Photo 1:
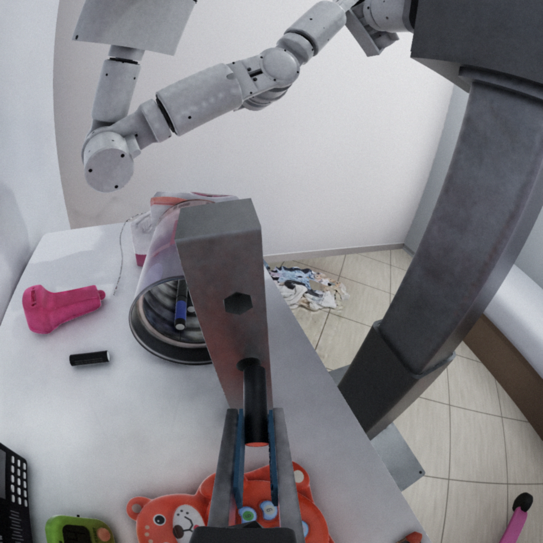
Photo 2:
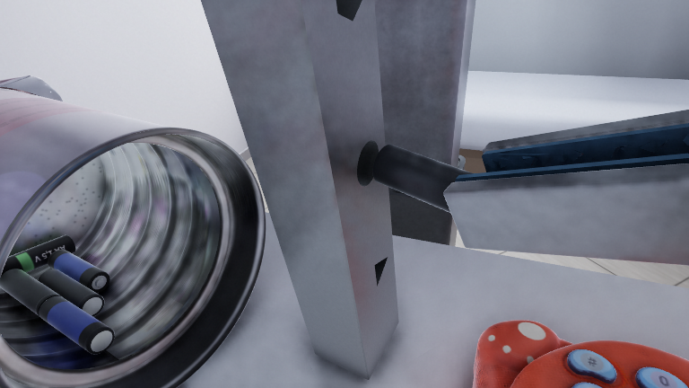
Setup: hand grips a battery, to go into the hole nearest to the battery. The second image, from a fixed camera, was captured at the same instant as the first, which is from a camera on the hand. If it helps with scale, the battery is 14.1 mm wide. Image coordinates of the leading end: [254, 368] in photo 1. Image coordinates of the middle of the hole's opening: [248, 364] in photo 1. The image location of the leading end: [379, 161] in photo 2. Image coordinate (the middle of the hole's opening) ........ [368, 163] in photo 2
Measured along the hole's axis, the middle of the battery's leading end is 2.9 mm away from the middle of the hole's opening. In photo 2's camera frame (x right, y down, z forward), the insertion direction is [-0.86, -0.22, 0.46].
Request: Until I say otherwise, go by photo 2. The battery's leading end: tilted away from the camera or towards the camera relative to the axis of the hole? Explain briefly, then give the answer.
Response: Leading end at [379, 161]
20 mm back along its center line: [430, 181]
If it were straight, that would be at [434, 172]
The difference has a component of 1.1 px towards the camera
At about 0.85 px/mm, that's 1.1 / 0.85 = 1.3 mm
Its back end leans asin(1.3 / 20) = 4° that way, so its leading end points away from the camera
Final answer: Away

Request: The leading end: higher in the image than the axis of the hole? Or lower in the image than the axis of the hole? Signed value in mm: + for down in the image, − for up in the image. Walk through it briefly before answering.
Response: Leading end at [379, 161], hole at [368, 163]
Gap along the axis ≈ 2.9 mm
Pushed straight in, it lands at [372, 160]
Its miss has a component of 4.3 px up in the image
Scale that way ≈ 2.83 px/mm
Offset = 4.3 / 2.83 = 1.5 mm
Final answer: -1.5

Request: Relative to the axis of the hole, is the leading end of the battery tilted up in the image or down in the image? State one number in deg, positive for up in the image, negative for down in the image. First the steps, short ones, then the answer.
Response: Leading end at [379, 161]
20 mm back along its center line: [430, 181]
If it were straight, that would be at [434, 172]
The difference has a component of 8.9 px down in the image
At about 3.03 px/mm, that's 8.9 / 3.03 = 2.9 mm
Its back end leans asin(2.9 / 20) = 8° that way, so its leading end points up in the image
Final answer: 8

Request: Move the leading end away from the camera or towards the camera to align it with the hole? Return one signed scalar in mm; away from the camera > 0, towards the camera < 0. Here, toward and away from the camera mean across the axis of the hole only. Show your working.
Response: Photo 2: leading end at [379, 161], hole at [368, 163]
Photo 1: leading end at [254, 368], hole at [248, 364]
Let g be the gap along the axis, d the offset away from photo 2's camera, and s the offset downward in photo 2
s ≈ -1.5 mm
In photo 2 it looks 3.9 mm out along the axis: 0.91 g + 0.42 d = 3.9
In photo 1 it looks 3.3 mm across the axis (right is positive): 0.79 d - 0.61 s = 3.3
Solving: g = 2.9 mm, d = 3.0 mm
Final answer: -3.0
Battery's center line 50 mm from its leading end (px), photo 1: [257, 443]
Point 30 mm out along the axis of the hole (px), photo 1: [256, 406]
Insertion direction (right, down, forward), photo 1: [-0.20, -0.60, 0.77]
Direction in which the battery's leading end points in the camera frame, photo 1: [-0.06, -0.67, 0.74]
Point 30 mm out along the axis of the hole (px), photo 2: [452, 181]
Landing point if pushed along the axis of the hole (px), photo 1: [253, 364]

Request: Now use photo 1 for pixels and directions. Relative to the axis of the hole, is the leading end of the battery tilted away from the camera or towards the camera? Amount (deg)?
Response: Towards, 4°

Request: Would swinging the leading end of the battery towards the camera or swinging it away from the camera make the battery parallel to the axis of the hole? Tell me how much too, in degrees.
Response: Away, 4°

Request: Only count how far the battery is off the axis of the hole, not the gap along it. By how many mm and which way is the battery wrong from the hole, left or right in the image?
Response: 3.3 mm right

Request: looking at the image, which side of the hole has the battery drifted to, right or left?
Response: right
